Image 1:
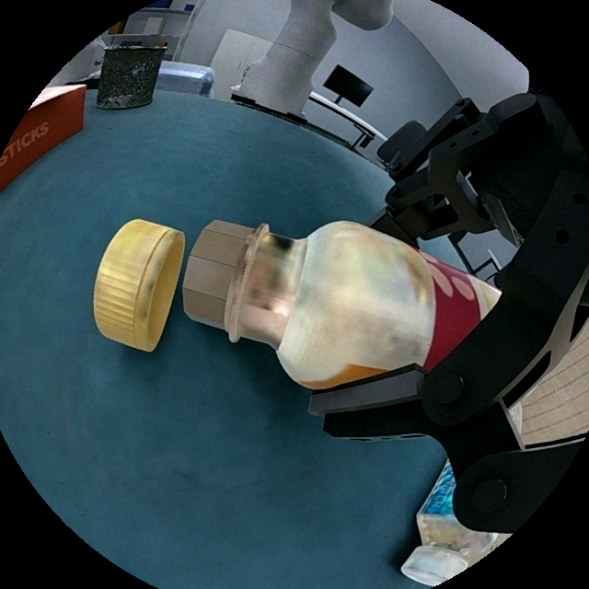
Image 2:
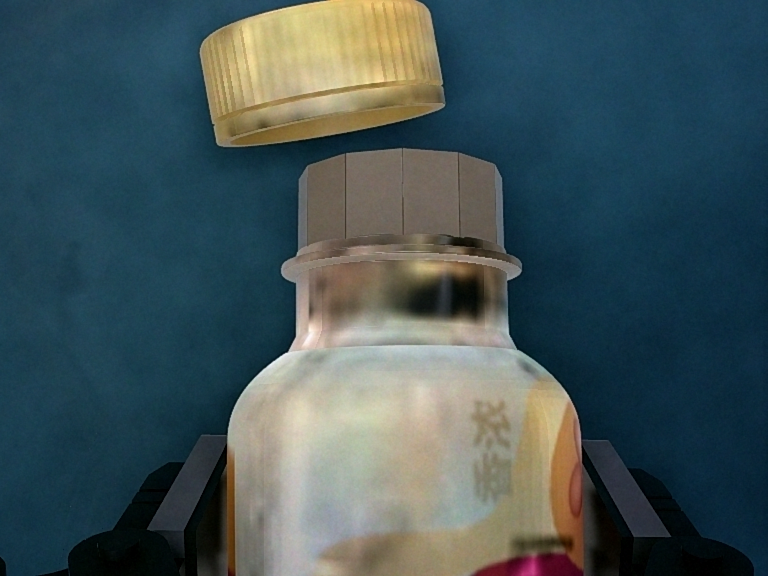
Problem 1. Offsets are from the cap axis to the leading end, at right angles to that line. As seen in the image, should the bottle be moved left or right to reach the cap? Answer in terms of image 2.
Left
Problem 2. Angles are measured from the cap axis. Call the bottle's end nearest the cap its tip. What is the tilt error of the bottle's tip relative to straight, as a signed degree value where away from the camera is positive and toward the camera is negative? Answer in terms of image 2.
+15°
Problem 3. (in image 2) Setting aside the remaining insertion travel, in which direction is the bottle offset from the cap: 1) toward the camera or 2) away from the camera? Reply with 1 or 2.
1
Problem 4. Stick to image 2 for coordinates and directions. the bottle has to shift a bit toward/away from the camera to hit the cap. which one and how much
away, 4.5 mm
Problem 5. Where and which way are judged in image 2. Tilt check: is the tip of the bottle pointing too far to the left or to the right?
right
